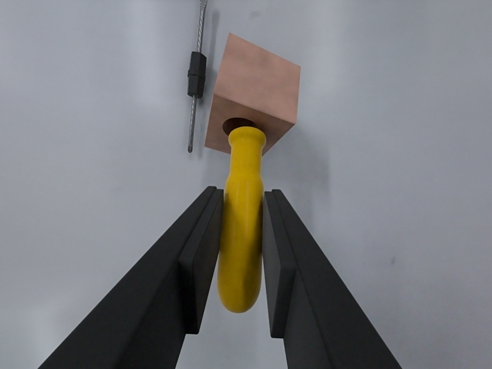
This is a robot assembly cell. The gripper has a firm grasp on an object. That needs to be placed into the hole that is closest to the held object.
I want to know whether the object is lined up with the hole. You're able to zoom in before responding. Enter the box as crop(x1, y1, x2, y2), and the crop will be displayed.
crop(140, 100, 360, 320)
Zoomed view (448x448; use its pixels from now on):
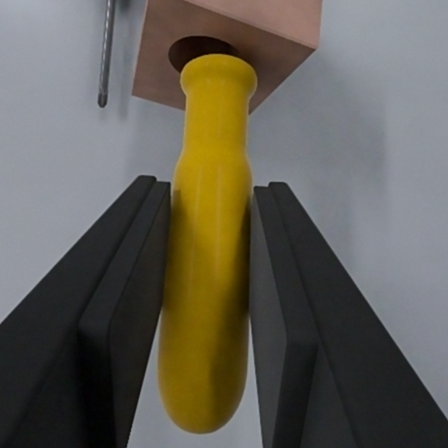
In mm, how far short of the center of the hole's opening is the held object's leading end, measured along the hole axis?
4 mm
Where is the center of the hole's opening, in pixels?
[207, 62]
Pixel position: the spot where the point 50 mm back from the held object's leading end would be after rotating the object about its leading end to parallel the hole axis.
[183, 278]
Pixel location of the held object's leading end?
[219, 75]
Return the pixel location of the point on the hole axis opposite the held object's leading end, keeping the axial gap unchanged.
[204, 74]
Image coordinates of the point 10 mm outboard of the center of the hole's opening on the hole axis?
[200, 96]
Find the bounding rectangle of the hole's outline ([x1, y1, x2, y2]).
[168, 35, 246, 84]
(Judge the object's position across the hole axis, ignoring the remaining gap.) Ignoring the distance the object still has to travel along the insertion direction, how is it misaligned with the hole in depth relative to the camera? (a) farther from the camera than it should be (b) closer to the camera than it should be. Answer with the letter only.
b
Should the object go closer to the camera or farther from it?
Farther
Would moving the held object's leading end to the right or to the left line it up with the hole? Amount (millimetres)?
left, 4 mm
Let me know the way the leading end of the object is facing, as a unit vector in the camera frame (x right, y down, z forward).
[0.05, -0.95, 0.30]
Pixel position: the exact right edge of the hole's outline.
[245, 70]
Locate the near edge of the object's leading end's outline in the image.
[224, 51]
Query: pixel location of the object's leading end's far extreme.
[214, 94]
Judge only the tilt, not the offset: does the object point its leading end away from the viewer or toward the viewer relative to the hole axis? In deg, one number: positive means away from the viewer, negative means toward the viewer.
1
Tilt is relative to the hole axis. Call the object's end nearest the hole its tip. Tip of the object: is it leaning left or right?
Left.
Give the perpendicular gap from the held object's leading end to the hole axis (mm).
4 mm
